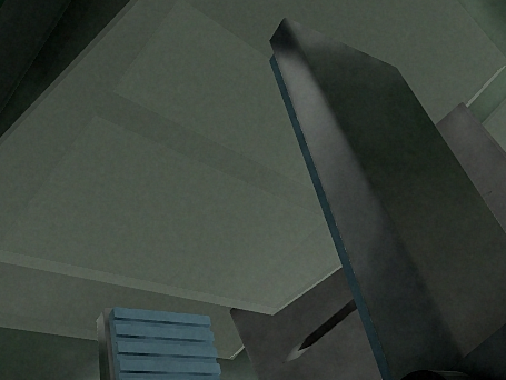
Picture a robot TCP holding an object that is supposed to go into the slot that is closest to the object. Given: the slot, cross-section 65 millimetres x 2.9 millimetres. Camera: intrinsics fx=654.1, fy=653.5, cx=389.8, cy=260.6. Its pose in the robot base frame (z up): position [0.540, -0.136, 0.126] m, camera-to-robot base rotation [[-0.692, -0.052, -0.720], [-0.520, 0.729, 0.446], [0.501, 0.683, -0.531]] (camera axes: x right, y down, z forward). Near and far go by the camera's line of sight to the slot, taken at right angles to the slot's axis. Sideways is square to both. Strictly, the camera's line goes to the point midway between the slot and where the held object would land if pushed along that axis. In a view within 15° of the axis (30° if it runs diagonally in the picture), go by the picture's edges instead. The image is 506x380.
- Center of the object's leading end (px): x=358, y=254
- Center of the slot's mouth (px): x=382, y=281
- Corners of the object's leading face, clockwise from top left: x=275, y=311, x=452, y=187, x=453, y=190, x=276, y=314
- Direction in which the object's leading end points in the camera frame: [0.52, 0.20, 0.83]
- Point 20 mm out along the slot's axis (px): x=343, y=260
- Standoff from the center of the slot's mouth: 12.4 mm
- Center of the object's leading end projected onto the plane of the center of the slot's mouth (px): x=381, y=268
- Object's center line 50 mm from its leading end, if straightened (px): x=228, y=180
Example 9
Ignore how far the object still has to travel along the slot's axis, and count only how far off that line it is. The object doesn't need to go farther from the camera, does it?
No, it doesn't.
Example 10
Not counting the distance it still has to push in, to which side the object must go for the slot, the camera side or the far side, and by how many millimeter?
To the camera side, 2.3 mm.
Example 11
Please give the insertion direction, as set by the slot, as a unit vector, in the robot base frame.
[-0.94, 0.33, 0.00]
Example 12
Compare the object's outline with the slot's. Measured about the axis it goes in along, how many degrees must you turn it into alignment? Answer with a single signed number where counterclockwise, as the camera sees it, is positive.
+8 degrees
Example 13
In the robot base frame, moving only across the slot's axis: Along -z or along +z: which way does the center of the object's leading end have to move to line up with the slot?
+z
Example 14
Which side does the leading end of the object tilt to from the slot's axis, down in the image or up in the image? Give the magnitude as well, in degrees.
Up, 5°
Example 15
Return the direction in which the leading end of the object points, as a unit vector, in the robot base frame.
[-0.97, 0.25, -0.05]
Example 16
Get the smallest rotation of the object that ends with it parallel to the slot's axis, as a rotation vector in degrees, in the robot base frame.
[1, 3, -5]
